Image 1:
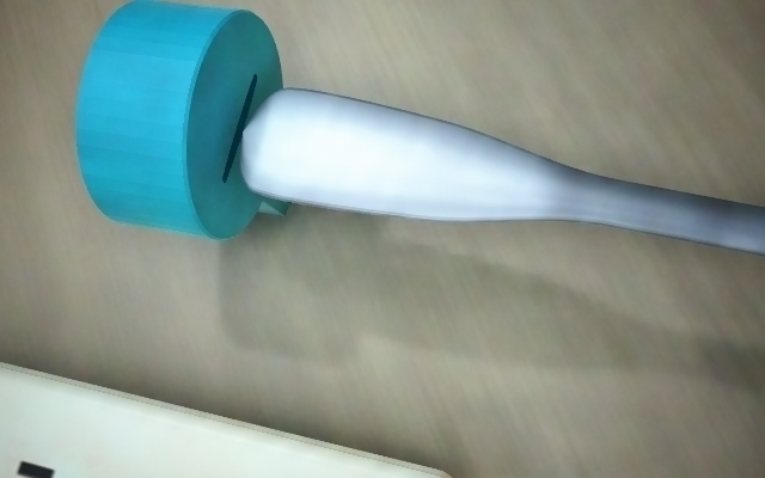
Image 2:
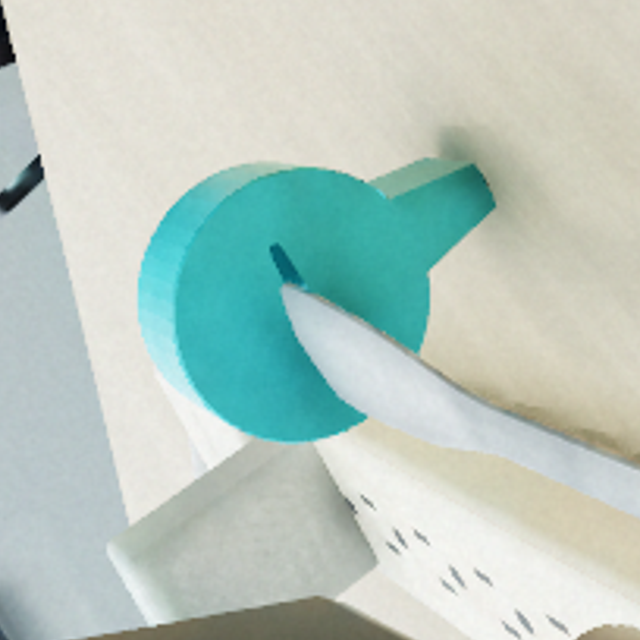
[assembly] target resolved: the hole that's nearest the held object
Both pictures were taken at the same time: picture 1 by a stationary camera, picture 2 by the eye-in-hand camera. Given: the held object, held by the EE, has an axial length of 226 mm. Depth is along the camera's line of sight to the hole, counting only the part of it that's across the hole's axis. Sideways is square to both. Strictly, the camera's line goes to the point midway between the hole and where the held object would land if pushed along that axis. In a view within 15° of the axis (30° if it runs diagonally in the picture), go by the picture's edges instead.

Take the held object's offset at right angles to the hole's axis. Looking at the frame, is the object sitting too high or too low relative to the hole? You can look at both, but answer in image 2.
Too low

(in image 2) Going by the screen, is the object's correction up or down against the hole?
The correction is up on the screen.

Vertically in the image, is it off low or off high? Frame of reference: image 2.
Low

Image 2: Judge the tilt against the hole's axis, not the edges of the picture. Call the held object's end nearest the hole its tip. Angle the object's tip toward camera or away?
away
